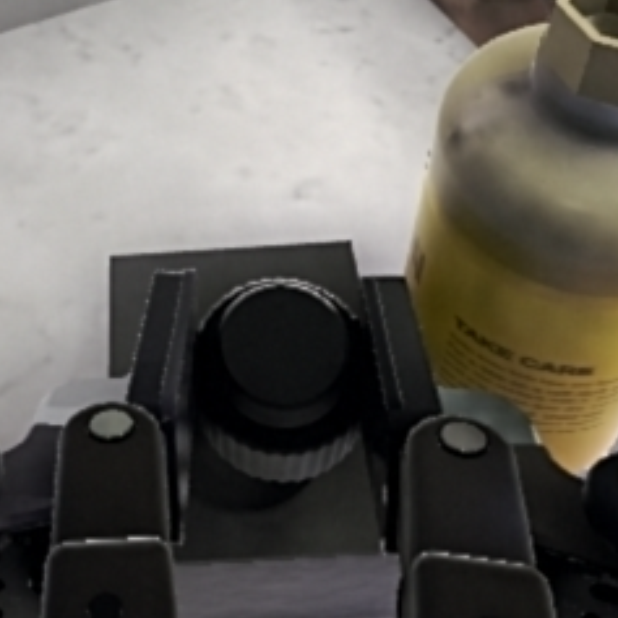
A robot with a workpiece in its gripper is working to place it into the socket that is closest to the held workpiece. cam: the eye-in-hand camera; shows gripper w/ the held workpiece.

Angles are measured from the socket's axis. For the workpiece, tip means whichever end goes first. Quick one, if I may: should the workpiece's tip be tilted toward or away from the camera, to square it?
Toward

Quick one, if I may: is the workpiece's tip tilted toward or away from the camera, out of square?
Away

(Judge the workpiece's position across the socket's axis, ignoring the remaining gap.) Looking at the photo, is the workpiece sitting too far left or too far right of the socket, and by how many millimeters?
Too far right, 6.4 mm

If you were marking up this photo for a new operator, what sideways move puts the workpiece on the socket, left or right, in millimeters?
Left, 6.4 mm

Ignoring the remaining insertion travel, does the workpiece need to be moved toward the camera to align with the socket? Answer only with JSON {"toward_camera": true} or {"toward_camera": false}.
{"toward_camera": false}
